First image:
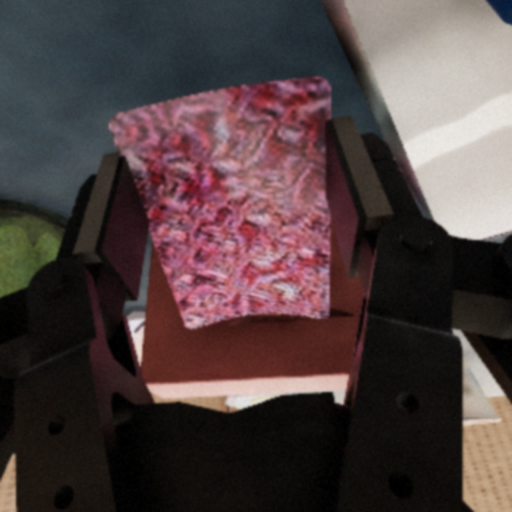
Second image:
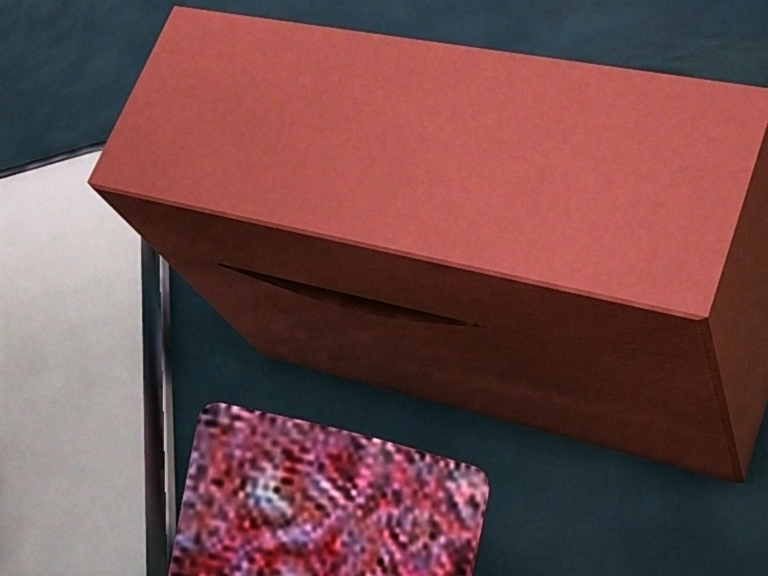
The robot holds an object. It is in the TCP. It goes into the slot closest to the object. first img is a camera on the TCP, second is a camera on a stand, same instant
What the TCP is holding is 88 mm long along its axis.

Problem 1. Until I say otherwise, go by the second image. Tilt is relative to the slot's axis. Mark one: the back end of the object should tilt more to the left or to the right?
left

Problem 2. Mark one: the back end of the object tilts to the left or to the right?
right

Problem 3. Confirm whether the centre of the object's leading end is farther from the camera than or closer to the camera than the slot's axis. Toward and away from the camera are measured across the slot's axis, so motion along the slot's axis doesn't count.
closer

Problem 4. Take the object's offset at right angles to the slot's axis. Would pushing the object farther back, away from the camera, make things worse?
No

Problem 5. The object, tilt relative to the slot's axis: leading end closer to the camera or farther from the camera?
closer

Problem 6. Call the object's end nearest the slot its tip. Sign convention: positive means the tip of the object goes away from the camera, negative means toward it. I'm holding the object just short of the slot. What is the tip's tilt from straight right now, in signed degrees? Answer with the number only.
-18
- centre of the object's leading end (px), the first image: [256, 319]
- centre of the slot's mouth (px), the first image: [288, 311]
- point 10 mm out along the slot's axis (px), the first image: [289, 304]
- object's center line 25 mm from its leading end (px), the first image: [248, 274]
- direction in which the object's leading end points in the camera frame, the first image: [0.17, 0.77, 0.61]
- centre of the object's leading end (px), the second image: [347, 432]
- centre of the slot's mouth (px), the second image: [352, 302]
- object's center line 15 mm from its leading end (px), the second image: [330, 518]
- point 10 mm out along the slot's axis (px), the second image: [333, 349]
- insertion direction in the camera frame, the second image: [0.35, -0.88, 0.31]
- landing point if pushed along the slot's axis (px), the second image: [402, 292]
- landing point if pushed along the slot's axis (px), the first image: [260, 338]

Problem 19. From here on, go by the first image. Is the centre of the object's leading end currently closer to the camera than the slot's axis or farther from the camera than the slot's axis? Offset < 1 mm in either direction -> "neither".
closer
